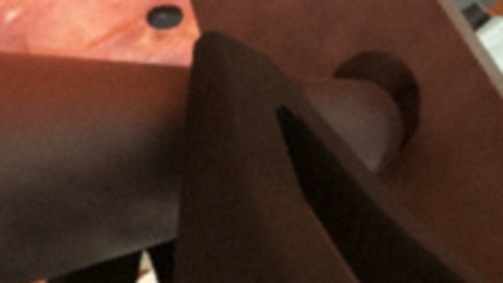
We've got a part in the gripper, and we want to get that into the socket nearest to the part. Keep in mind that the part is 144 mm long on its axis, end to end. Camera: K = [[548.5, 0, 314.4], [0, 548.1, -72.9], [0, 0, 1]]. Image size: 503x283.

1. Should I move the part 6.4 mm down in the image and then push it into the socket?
No. That move goes the wrong way. Tilt the part's rear end 9.0° up in the image and 6.8° away from the camera, pivoting on its leading end. Shift the part 6.4 mm up in the image. Then slide it straight in.
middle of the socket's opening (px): x=370, y=103
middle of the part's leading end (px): x=359, y=126
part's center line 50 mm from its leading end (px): x=253, y=138
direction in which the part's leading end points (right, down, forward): [0.44, 0.27, 0.85]
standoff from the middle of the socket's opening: 4.1 mm
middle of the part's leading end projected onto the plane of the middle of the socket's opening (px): x=366, y=129
